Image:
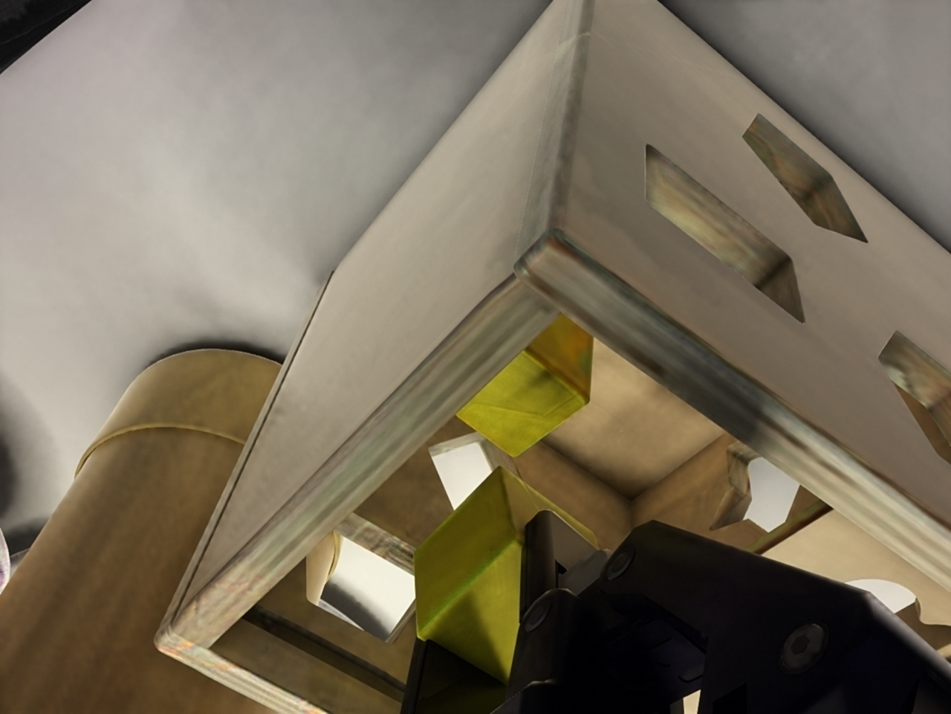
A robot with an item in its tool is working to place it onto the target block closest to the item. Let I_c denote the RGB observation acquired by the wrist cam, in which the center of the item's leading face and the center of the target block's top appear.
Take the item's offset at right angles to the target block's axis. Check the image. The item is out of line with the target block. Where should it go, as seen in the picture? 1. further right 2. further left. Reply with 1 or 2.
2
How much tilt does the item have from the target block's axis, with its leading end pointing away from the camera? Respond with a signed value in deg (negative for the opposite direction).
15
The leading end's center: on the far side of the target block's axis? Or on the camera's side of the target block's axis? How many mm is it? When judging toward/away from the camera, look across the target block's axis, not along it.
Far side, 7.3 mm
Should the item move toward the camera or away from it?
toward
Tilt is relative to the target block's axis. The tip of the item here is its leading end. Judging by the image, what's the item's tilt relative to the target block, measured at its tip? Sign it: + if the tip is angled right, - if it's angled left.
-11°
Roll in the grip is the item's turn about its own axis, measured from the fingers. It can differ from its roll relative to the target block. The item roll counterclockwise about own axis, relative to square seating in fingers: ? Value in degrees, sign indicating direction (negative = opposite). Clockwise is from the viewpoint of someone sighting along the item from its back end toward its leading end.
1
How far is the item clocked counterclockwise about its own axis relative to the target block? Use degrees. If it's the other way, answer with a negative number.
-1
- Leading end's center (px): (503, 542)
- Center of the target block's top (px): (509, 401)
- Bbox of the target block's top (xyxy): [429, 334, 592, 461]
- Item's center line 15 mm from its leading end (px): (511, 584)
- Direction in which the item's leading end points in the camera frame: [-0.09, -0.42, 0.90]
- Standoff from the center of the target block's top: 39.4 mm
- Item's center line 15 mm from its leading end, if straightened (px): (495, 596)
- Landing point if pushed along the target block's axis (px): (521, 425)
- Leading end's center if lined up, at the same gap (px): (489, 517)
